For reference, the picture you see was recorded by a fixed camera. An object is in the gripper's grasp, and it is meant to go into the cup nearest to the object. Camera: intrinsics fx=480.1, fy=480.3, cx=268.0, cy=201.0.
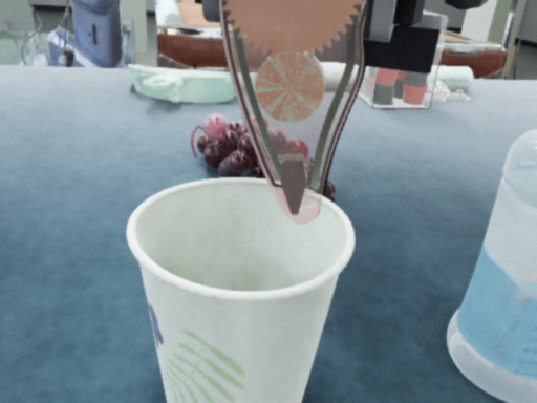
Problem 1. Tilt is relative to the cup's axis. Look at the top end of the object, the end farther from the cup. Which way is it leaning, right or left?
Left

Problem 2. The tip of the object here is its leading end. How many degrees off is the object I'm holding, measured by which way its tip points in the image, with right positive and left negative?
6°

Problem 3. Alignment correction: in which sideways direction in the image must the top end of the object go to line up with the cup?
Right

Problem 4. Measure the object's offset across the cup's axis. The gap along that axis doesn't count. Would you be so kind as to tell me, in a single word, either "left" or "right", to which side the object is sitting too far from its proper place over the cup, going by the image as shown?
right

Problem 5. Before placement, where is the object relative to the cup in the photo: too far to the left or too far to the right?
It's too far to the right.

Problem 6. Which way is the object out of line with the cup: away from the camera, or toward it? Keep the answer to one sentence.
It is out of line toward the camera.

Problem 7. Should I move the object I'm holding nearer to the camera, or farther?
I should move it farther.
